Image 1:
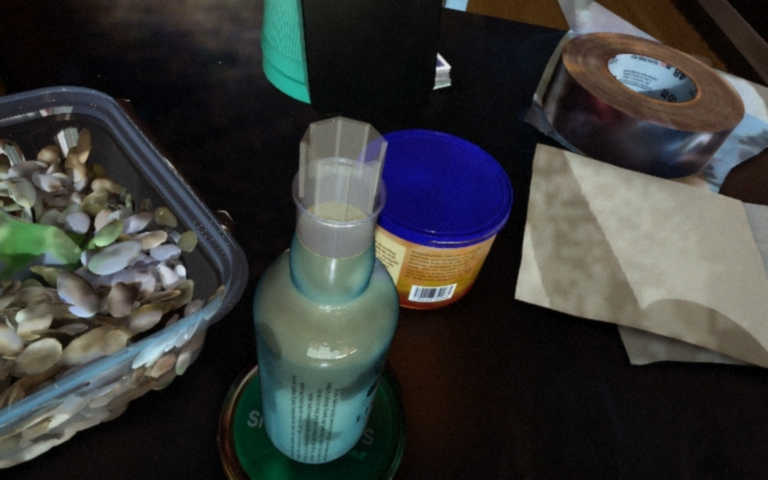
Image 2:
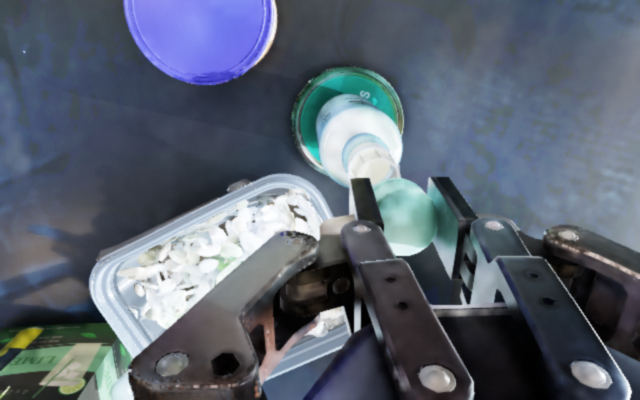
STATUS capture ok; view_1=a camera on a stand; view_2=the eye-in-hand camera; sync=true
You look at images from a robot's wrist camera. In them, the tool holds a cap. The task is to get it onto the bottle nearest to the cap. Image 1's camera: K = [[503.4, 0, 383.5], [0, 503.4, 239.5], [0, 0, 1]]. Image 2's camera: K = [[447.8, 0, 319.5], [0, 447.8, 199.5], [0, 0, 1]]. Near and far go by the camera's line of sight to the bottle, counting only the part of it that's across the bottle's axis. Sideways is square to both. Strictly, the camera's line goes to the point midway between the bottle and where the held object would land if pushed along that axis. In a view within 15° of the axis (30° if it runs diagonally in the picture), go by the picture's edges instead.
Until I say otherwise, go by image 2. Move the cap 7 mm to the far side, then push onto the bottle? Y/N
No. That move goes the wrong way. Tilt the cap's back end 4 degrees to the far side, pivoting on its leading end. Move the cap 7 mm to the near side. Then push it straight on.
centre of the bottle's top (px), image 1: [344, 142]
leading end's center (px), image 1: [327, 73]
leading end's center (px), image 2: [393, 208]
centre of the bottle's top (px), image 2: [378, 180]
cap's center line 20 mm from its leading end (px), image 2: [404, 223]
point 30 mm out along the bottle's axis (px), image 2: [391, 202]
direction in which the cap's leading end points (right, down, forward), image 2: [-0.02, -0.24, 0.97]
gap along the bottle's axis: 20 mm
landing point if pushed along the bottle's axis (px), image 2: [385, 193]
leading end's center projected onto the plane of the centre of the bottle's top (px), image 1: [321, 152]
